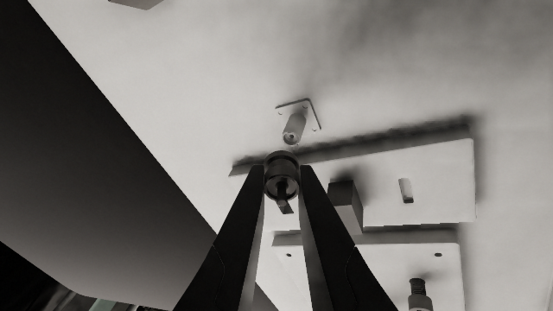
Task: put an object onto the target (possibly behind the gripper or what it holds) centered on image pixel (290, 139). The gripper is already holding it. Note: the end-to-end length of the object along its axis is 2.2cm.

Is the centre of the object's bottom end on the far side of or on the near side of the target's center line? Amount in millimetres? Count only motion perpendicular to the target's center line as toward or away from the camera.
far side, 5.7 mm

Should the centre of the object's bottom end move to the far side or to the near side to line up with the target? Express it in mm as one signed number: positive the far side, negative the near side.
-5.7

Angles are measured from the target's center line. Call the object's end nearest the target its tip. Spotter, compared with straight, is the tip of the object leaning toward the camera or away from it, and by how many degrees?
Away from the camera, 9°

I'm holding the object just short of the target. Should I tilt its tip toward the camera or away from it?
Toward the camera.

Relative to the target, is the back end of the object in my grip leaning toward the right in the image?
Yes

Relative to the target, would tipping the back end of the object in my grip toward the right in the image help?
No
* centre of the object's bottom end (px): [281, 164]
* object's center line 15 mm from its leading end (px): [281, 189]
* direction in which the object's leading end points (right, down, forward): [0.00, -0.57, 0.82]
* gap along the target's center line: 10.6 mm
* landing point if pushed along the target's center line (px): [287, 149]
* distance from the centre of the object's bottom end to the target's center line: 5.7 mm
